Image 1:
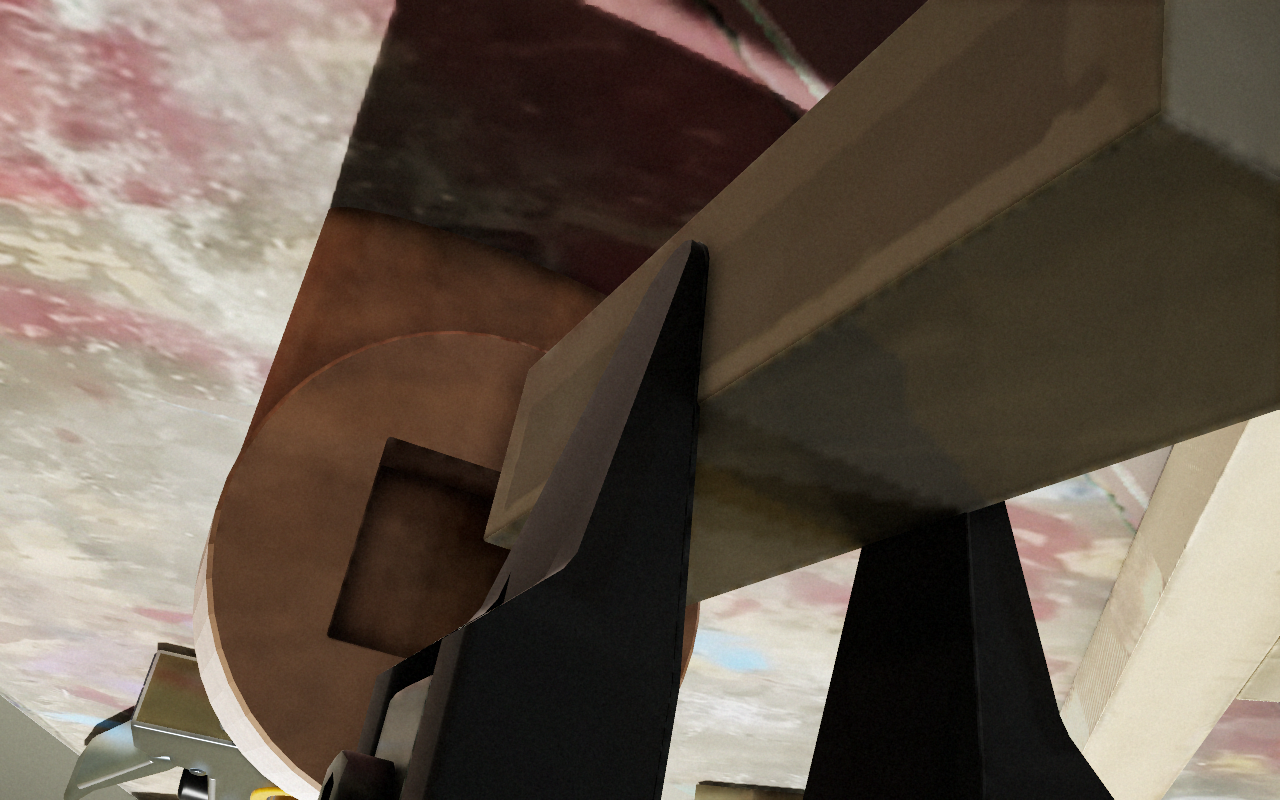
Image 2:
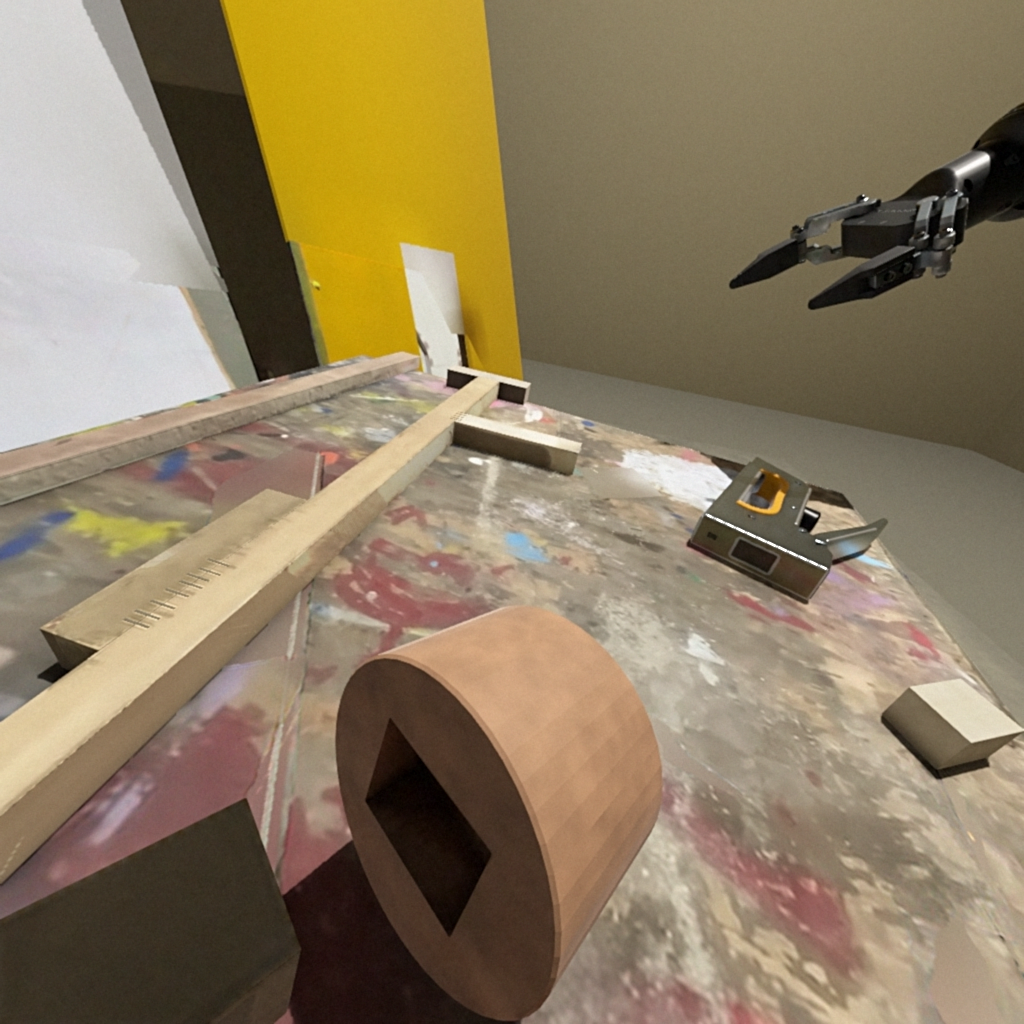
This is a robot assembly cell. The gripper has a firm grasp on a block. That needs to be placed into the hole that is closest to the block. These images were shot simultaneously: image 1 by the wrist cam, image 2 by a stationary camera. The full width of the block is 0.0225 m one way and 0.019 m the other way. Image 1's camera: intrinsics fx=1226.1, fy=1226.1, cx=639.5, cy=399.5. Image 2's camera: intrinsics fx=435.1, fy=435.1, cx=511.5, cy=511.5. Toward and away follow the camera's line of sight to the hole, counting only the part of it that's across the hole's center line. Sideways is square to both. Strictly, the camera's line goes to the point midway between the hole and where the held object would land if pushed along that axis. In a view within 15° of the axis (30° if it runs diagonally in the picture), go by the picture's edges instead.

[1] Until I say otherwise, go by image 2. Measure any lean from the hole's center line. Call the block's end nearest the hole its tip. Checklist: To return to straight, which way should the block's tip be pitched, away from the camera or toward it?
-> The tip should be pitched 3° away from the camera.
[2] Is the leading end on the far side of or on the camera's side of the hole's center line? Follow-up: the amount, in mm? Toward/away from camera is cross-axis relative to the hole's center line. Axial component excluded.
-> 9.2 mm to the far side
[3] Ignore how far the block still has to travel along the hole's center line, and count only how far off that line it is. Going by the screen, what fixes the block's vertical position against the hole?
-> Bring it lower
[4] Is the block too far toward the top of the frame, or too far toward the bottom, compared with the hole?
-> Too far toward the top
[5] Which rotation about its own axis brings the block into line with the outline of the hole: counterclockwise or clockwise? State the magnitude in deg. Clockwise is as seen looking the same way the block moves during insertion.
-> 0 degrees
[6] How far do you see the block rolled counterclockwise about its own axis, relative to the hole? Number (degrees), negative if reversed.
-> 0
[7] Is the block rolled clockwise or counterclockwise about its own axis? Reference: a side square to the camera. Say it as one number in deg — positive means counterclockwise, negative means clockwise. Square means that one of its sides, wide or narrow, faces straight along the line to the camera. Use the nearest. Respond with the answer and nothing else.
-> 21
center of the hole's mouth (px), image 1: (473, 567)
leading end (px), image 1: (606, 488)
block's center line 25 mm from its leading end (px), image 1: (721, 420)
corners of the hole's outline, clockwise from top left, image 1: (388, 435), (604, 505), (559, 700), (325, 636)
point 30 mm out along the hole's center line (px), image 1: (552, 515)
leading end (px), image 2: (266, 899)
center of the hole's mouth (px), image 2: (418, 823)
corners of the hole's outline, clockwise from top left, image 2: (389, 716), (492, 853), (449, 938), (364, 800)
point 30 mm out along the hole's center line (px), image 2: (213, 982)
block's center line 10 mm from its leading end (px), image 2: (184, 954)
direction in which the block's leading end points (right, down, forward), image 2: [0.69, -0.09, 0.72]
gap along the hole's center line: 20.8 mm
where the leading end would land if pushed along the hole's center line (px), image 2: (387, 813)
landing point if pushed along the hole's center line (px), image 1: (545, 526)
